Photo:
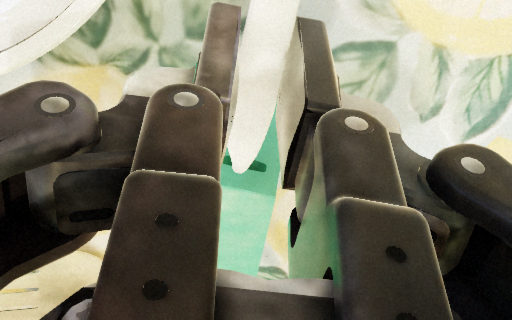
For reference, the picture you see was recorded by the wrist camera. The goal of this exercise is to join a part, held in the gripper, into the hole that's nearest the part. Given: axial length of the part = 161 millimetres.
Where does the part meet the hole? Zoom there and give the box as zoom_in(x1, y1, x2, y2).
zoom_in(130, 20, 400, 290)
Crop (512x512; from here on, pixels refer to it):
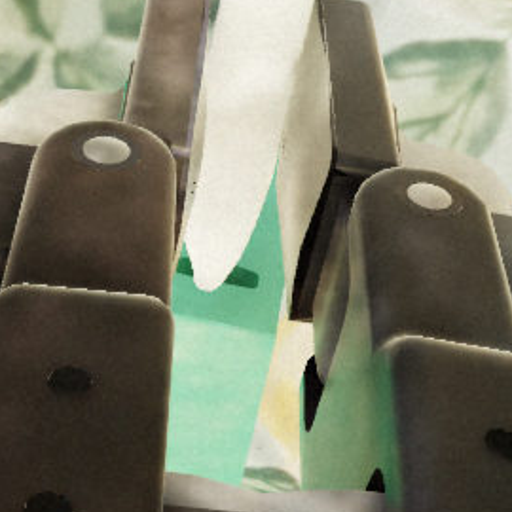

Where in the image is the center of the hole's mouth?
(216, 270)

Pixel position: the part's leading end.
(207, 284)

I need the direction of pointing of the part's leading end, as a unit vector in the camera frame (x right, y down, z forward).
[-0.15, 0.68, 0.72]

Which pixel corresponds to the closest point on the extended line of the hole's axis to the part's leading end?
(223, 236)

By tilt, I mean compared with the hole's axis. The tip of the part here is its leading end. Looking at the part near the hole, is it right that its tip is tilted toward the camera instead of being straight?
No

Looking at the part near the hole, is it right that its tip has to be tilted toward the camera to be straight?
Yes

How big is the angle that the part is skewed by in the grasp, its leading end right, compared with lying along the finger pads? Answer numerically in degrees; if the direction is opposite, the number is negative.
1.2

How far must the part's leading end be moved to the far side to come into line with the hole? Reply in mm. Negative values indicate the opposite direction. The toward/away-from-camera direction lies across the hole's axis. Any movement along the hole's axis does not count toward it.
12.7

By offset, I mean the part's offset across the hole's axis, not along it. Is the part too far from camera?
No

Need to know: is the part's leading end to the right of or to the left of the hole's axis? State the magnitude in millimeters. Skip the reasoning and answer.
1.1 mm left

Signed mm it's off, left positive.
1.1 mm
